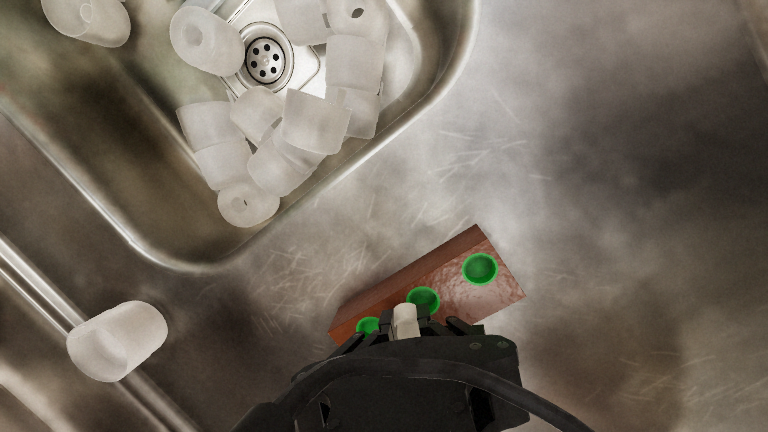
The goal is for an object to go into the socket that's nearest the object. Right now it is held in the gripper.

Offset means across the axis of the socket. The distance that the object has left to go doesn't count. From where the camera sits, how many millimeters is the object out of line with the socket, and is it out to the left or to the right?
10.7 mm, to the left

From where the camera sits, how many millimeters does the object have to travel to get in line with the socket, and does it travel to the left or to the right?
10.7 mm, to the right

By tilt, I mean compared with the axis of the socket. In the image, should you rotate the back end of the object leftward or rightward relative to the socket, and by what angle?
Leftward, 5°

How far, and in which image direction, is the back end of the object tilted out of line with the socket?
5° to the right

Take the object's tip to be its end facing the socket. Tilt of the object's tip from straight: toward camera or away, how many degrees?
Toward, 8°

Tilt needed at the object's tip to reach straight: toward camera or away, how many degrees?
Away, 8°

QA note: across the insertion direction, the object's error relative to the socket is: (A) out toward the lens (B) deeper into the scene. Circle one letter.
B

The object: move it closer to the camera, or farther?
Closer

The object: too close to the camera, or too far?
Too far
